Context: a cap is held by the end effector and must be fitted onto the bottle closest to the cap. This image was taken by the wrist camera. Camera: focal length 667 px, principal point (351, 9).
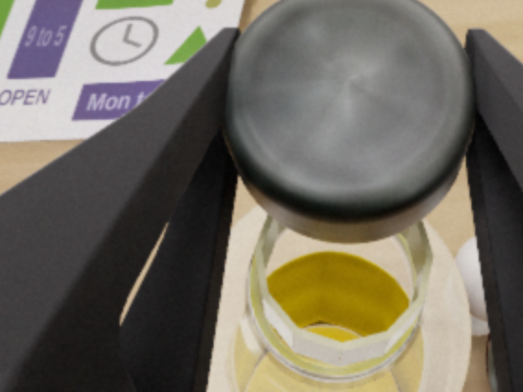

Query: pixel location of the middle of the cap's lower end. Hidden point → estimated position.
(348, 124)

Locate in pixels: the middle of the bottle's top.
(344, 252)

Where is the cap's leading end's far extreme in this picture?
(360, 23)

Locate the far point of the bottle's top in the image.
(353, 170)

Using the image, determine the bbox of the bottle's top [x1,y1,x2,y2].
[255, 171, 432, 348]

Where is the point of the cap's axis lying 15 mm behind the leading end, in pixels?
(347, 88)

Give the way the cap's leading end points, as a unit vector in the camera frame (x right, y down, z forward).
[0.01, 0.52, 0.85]

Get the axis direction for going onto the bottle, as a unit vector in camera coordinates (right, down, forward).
[-0.06, 0.63, 0.78]

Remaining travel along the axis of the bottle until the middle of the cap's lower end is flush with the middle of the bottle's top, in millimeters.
29.3 mm

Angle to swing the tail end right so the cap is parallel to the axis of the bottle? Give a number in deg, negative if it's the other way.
3

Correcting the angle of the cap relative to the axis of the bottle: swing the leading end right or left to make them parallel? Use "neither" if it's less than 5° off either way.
neither

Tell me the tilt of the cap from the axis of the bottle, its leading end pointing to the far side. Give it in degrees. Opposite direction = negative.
8

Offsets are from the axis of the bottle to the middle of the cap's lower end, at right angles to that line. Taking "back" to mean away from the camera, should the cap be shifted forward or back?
forward

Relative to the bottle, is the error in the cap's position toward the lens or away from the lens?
Away from the lens
